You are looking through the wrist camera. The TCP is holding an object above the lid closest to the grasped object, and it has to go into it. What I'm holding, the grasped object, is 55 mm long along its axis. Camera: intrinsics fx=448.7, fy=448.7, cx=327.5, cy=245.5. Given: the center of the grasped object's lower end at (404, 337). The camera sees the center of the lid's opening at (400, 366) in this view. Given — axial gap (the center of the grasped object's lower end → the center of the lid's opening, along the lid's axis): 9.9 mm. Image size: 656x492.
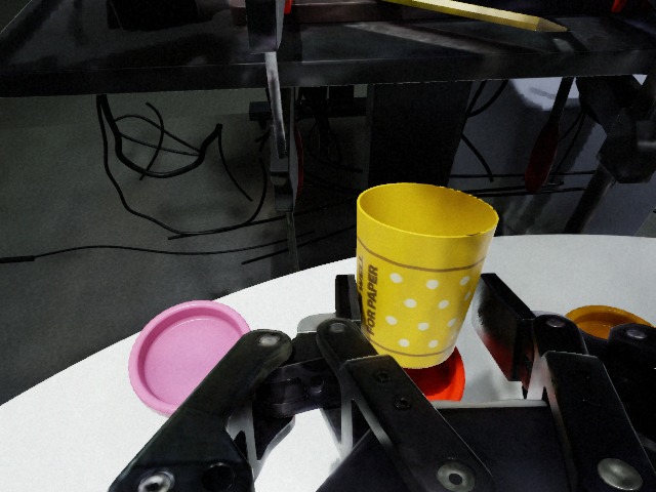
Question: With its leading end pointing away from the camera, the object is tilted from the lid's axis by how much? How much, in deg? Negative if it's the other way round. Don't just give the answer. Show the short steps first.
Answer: Leading end at (404, 337)
50 mm back along its center line: (424, 220)
If it were straight, that would be at (423, 256)
The difference has a component of 43.4 px further from the camera
At about 2.29 px/mm, that's 43.4 / 2.29 = 19.0 mm
Its upper end leans asin(19.0 / 50) = 22° that way, so its leading end points nearer to the camera
Answer: -22
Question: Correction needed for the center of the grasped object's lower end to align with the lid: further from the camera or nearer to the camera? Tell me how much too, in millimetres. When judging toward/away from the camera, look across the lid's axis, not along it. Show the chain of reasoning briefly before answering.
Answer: Leading end at (404, 337), lid at (400, 366)
Gap along the axis ≈ 9.9 mm
Pushed straight in, it lands at (402, 349)
Its miss has a component of 16.5 px further from the camera
Scale that way ≈ 2.25 px/mm
Offset = 16.5 / 2.25 = 7.3 mm
Answer: nearer, 7.3 mm
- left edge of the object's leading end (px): (358, 326)
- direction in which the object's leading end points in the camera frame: [-0.05, 0.89, 0.46]
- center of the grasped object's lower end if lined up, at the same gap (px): (403, 354)
